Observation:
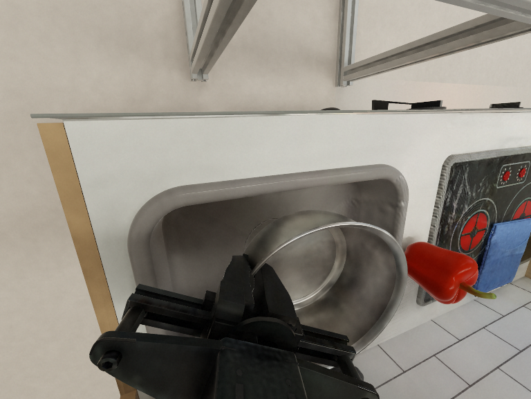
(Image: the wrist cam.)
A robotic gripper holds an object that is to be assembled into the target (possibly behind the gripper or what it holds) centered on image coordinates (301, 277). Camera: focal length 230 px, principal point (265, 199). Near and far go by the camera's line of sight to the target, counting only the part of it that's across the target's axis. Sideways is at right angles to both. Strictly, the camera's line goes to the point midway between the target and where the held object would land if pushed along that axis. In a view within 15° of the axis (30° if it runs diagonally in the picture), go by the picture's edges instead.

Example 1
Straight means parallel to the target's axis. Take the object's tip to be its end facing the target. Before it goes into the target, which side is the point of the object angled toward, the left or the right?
It's angled toward the right.

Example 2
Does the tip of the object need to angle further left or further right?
Further left

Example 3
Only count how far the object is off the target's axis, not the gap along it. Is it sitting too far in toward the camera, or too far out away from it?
Too far in toward the camera

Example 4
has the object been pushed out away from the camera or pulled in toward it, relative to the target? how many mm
pulled in toward the camera, 23.3 mm
